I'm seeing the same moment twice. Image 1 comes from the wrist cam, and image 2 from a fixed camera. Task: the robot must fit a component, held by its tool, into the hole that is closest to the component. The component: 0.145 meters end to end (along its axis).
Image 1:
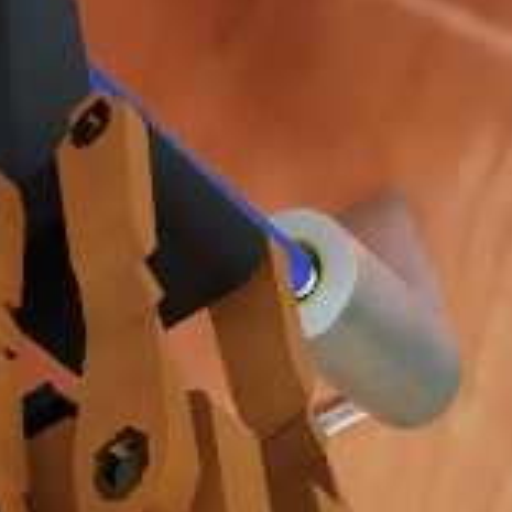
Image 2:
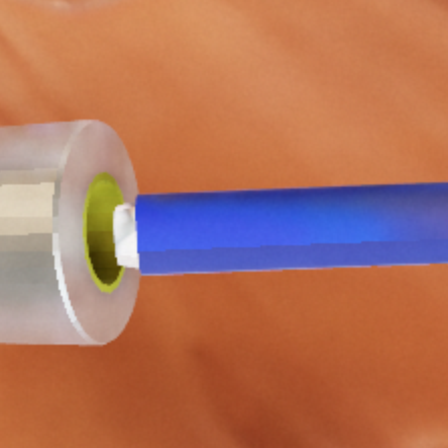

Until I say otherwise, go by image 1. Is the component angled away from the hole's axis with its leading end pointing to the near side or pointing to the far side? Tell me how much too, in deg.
near side, 14 degrees
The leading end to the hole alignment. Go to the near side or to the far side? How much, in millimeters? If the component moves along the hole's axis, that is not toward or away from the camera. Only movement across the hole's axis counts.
far side, 5.5 mm
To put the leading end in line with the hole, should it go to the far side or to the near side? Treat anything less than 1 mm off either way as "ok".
far side
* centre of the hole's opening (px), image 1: (292, 271)
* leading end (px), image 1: (302, 281)
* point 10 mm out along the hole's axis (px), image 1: (268, 251)
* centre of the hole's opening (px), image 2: (107, 232)
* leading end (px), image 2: (117, 235)
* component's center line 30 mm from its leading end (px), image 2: (377, 227)
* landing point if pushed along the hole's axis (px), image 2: (90, 236)
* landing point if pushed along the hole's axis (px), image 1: (310, 287)
